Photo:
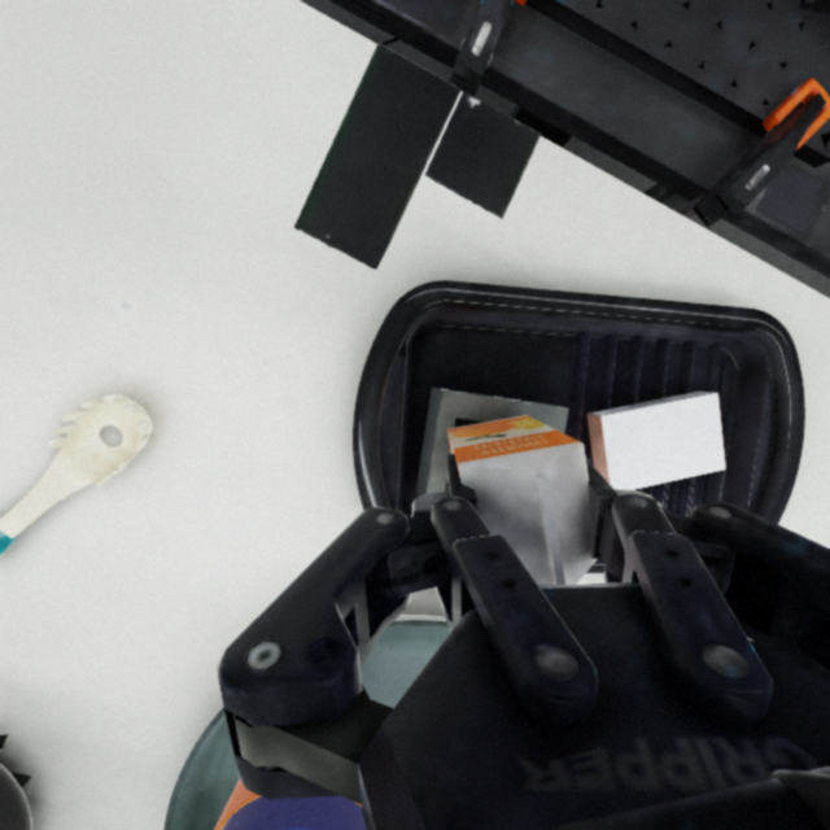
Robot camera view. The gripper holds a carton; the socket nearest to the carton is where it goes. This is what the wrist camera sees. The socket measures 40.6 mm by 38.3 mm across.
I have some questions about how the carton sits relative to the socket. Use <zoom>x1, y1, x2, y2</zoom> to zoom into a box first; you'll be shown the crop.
<zoom>430, 340, 740, 650</zoom>
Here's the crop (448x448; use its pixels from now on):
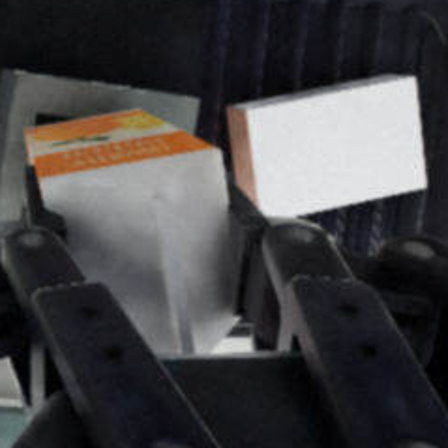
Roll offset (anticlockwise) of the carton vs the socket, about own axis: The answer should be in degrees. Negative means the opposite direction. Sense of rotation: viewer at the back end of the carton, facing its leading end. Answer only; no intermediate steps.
18.8
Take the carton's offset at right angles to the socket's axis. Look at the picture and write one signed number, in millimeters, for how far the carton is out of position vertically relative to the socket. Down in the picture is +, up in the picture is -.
-2.4 mm
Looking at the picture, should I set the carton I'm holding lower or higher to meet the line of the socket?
lower
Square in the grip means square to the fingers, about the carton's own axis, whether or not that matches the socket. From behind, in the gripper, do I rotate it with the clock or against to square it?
with
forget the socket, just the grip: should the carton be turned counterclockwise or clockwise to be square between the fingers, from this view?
clockwise
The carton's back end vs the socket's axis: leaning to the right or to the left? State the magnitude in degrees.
8.1 degrees left
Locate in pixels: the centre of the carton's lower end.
(90, 172)
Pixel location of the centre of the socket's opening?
(84, 174)
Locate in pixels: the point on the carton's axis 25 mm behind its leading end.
(102, 189)
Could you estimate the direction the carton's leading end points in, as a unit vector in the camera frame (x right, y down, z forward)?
[0.03, -0.11, 0.99]
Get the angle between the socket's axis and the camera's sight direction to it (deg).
19.7
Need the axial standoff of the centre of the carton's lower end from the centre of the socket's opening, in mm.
8.3
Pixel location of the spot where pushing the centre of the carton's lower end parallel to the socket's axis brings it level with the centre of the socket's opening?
(83, 167)
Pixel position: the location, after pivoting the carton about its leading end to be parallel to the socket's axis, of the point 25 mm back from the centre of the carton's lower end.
(114, 188)
